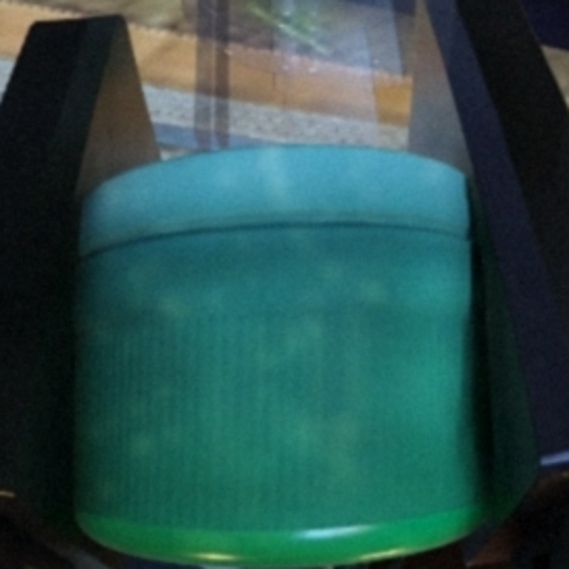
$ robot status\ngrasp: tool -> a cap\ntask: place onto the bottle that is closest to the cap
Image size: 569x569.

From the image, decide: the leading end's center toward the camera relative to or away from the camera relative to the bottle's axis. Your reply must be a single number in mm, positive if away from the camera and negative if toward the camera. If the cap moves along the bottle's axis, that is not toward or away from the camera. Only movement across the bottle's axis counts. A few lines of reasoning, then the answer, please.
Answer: Leading end at (279, 217), bottle at (338, 149)
Gap along the axis ≈ 5.5 mm
Pushed straight on, it lands at (276, 142)
Its miss has a component of 11.2 px toward the camera
Scale that way ≈ 6.43 px/mm
Offset = 11.2 / 6.43 = 1.7 mm
Final answer: -1.7

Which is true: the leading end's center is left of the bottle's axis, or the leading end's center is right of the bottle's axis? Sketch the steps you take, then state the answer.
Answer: Leading end at (279, 217), bottle at (338, 149)
Gap along the axis ≈ 5.5 mm
Pushed straight on, it lands at (276, 142)
Its miss has a component of 61.3 px left
Scale that way ≈ 14.4 px/mm
Offset = 61.3 / 14.4 = 4.3 mm
Final answer: Left
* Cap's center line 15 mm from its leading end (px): (284, 449)
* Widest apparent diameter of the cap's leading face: 398 px
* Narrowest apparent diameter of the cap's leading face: 121 px
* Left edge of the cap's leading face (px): (88, 223)
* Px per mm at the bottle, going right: 14.2
